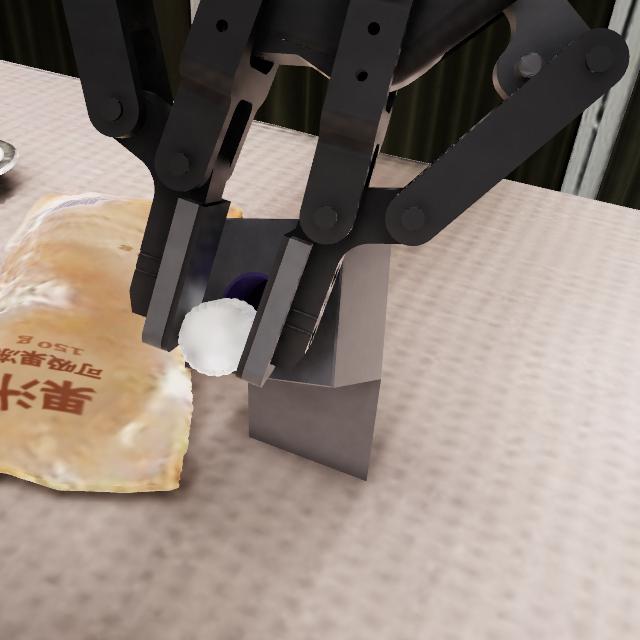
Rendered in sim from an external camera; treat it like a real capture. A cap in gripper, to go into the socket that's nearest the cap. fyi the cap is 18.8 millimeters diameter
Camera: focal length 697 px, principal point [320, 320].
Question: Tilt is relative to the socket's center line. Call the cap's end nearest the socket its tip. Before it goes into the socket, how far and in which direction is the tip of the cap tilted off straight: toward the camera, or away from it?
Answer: 21° away from the camera

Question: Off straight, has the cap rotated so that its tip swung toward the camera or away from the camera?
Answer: Away from the camera

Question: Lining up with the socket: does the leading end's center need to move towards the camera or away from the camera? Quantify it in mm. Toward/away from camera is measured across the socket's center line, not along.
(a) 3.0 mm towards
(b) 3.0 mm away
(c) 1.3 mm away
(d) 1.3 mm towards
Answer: a

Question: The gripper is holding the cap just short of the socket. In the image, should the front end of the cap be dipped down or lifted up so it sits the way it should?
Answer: down

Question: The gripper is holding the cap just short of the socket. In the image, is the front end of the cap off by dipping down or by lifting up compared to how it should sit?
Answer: up

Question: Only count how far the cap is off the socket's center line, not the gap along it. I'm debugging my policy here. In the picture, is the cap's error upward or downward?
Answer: Downward

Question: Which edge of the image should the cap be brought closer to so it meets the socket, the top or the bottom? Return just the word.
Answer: top
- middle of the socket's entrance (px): [252, 310]
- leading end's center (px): [230, 332]
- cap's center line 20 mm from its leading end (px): [214, 339]
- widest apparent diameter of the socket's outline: 70 px
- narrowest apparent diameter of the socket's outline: 59 px
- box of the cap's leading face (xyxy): [197, 298, 264, 365]
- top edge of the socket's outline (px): [253, 275]
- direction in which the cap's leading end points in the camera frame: [0.08, -0.07, 0.99]
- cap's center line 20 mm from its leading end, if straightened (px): [186, 332]
